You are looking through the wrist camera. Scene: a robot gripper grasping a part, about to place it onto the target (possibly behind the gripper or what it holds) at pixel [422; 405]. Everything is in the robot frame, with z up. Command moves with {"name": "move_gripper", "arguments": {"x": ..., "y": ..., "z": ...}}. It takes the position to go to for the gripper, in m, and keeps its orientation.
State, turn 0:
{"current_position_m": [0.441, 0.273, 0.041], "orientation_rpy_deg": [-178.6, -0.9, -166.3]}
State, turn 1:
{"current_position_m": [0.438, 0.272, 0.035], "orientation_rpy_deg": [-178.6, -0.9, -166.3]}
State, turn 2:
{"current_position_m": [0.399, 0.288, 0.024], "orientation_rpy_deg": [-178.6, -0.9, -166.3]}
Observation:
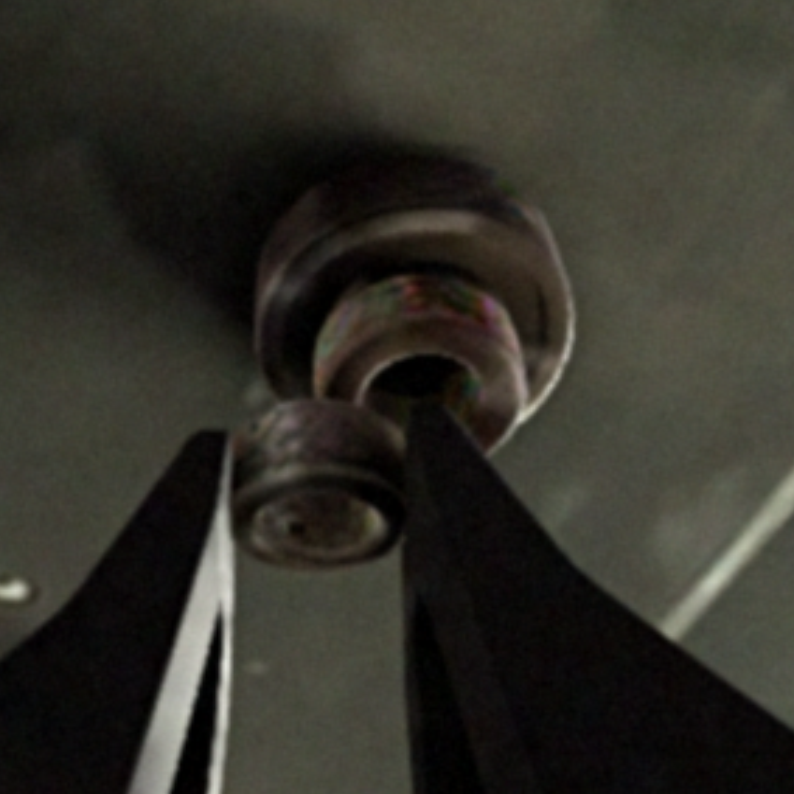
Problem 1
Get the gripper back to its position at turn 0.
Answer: {"name": "move_gripper", "arguments": {"x": 0.441, "y": 0.273, "z": 0.041}}

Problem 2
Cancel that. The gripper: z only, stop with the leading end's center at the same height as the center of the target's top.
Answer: {"name": "move_gripper", "arguments": {"x": 0.399, "y": 0.288, "z": 0.022}}
